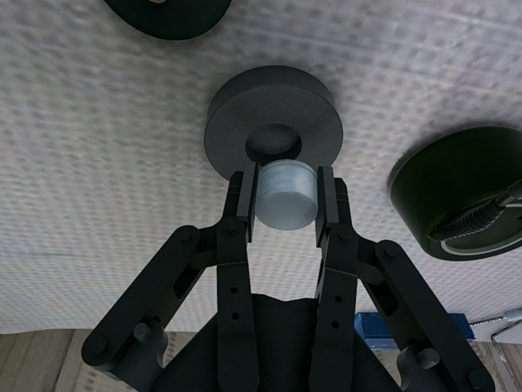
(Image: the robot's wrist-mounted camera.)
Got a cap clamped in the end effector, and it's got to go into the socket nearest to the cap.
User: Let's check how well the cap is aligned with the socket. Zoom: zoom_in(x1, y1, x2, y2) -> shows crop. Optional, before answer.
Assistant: zoom_in(220, 100, 390, 270)
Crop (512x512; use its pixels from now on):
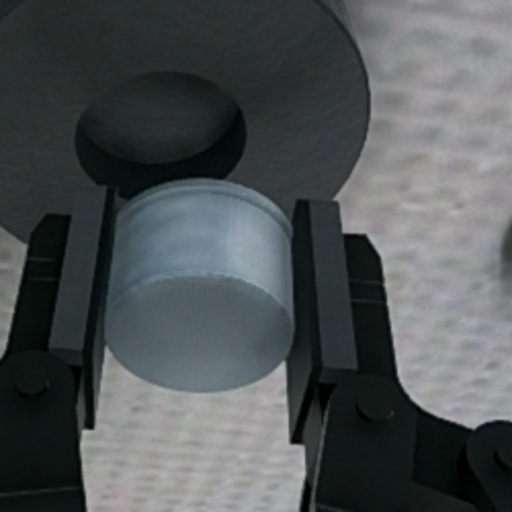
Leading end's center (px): (200, 248)
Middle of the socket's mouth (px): (160, 141)
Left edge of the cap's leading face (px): (108, 250)
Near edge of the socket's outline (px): (152, 71)
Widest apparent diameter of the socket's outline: 173 px
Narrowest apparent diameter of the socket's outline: 132 px
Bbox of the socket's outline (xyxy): [74, 70, 246, 203]
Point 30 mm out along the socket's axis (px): (169, 250)
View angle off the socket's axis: 41°
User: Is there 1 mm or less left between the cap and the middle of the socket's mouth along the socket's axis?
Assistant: No
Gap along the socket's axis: 3.0 cm
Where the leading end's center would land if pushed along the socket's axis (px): (188, 139)
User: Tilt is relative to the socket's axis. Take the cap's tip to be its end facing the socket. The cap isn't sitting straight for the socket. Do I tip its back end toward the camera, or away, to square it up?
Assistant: Away
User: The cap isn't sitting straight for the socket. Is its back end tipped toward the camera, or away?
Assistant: Toward
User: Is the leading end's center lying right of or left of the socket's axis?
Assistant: Right
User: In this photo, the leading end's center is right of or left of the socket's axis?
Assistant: Right
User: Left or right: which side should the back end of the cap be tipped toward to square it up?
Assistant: Right
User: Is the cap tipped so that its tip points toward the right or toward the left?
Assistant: Its tip points toward the right.
